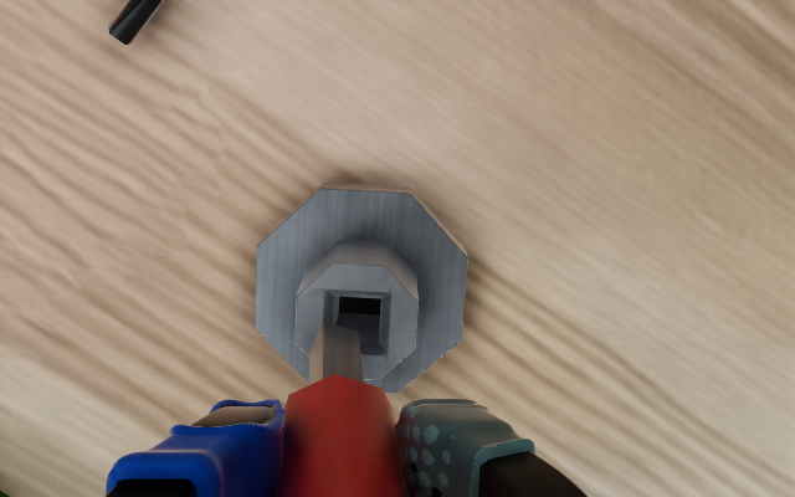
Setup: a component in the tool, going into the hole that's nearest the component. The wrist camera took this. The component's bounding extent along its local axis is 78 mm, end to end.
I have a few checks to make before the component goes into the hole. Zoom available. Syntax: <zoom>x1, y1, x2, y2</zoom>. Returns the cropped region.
<zoom>280, 300, 460, 480</zoom>
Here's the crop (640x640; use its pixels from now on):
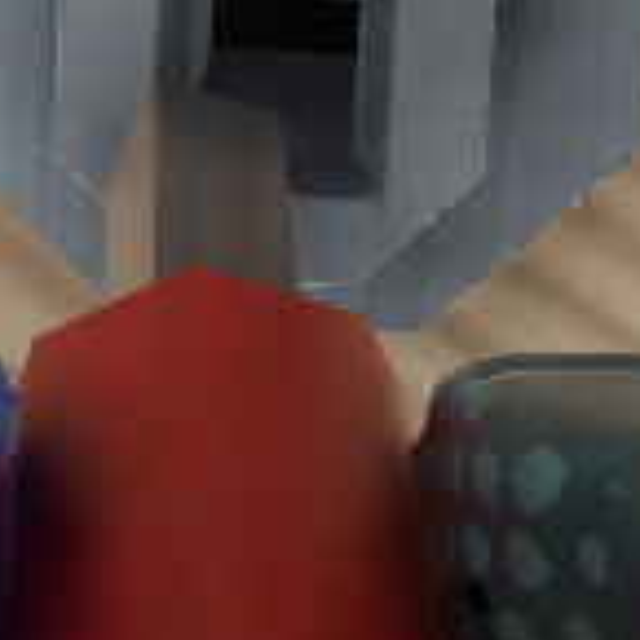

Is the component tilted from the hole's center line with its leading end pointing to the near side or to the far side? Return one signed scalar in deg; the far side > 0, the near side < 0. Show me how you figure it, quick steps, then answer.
If it were straight, the component would be seen about 20° from end-on
It's seen about 25° from end-on
Its back end leans 25 - 20 = 5° to the far side, so its leading end points to the near side
So: -5

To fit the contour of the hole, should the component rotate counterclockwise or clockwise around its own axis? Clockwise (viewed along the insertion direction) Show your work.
Across its leading end, its midline runs from [132, 122] to [254, 159]
Matched to the hole, that would run from [129, 139] to [258, 142]
So it's rolled about 17° clockwise
So: Counterclockwise

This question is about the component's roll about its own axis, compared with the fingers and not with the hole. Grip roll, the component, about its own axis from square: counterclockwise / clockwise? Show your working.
Across its leading end, its midline runs from [132, 122] to [254, 159]
Square in the fingers, that would run from [129, 140] to [258, 141]
So it's rolled about 18° clockwise
So: Clockwise

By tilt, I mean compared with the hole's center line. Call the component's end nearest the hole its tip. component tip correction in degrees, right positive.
6

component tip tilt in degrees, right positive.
-6

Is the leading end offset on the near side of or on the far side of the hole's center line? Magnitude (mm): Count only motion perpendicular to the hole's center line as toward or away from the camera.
Far side, 3.8 mm

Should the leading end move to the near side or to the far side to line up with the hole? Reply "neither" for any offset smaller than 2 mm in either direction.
Near side

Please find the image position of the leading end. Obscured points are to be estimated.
[193, 140]

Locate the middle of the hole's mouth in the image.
[273, 82]

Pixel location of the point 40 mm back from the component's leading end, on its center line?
[211, 529]

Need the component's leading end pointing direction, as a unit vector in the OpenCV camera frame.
[-0.09, -0.33, 0.94]

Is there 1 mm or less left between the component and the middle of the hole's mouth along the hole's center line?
Yes

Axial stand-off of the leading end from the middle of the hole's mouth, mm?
1.0 mm

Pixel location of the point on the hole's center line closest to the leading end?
[272, 88]

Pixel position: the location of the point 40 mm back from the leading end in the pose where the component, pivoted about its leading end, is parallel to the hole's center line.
[128, 453]

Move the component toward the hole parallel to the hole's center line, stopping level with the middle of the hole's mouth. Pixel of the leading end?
[194, 134]

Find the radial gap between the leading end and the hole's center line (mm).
5.3 mm
